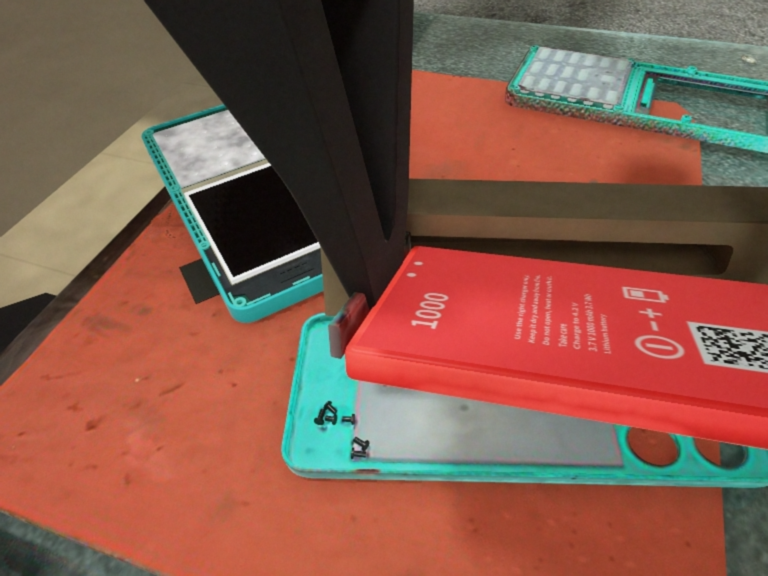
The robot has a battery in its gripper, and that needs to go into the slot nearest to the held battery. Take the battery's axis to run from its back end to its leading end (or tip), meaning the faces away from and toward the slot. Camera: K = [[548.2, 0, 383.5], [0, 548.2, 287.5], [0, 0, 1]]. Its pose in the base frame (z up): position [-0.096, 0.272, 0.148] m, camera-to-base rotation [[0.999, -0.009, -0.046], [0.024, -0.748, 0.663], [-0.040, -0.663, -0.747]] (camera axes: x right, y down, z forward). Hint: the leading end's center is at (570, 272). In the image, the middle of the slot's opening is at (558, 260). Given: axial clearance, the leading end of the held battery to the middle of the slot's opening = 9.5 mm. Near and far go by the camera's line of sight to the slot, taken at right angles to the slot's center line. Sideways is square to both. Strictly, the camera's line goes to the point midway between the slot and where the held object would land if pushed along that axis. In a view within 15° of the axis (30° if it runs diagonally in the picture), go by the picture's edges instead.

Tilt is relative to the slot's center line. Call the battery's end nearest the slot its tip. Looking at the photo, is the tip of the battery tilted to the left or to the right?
To the right.

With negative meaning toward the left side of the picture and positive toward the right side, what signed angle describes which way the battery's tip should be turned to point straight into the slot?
-8°

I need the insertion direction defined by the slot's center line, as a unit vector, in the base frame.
[0.02, 0.97, -0.25]

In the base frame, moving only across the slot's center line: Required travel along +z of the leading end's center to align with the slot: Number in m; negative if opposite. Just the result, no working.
-0.003

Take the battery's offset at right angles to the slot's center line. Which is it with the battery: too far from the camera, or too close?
Too close to the camera, 3 mm.

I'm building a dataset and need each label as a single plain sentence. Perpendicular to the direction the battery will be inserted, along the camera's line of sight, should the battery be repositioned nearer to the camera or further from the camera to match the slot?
It should be repositioned further from the camera.

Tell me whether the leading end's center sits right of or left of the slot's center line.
right

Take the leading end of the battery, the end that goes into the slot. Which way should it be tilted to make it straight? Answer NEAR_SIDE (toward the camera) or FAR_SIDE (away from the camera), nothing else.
NEAR_SIDE

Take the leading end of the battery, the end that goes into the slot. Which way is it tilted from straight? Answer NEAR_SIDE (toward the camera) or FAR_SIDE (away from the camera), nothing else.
FAR_SIDE

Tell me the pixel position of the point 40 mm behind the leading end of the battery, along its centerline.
(576, 390)

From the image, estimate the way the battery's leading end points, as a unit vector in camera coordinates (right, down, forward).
[0.27, -0.42, 0.87]

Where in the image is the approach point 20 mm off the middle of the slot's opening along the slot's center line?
(581, 316)

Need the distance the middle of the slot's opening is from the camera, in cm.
12.3 cm

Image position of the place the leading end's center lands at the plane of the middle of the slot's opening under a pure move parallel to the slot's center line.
(560, 248)
